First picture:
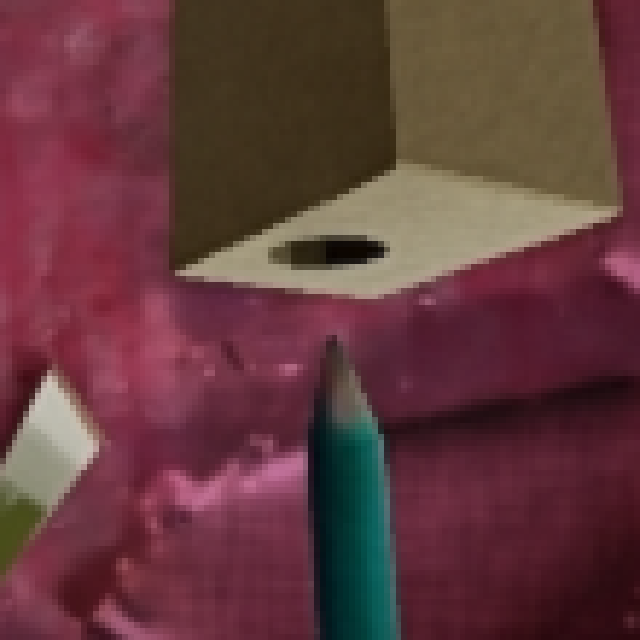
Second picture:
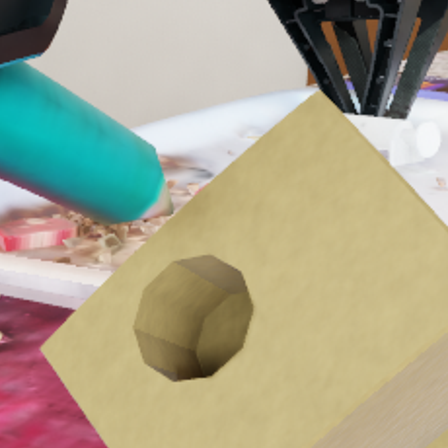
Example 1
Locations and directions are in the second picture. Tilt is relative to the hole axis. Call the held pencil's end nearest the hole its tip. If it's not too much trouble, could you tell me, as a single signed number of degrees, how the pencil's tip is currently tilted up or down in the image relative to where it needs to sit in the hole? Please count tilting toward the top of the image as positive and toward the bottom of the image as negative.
+3°
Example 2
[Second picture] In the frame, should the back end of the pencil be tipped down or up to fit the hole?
up
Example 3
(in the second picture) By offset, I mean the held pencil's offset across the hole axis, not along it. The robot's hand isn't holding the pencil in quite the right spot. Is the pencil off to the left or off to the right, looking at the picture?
It's off to the right.
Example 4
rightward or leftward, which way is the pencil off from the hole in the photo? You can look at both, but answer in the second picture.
rightward
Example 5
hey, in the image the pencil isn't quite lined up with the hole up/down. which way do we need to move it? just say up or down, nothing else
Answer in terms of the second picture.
down
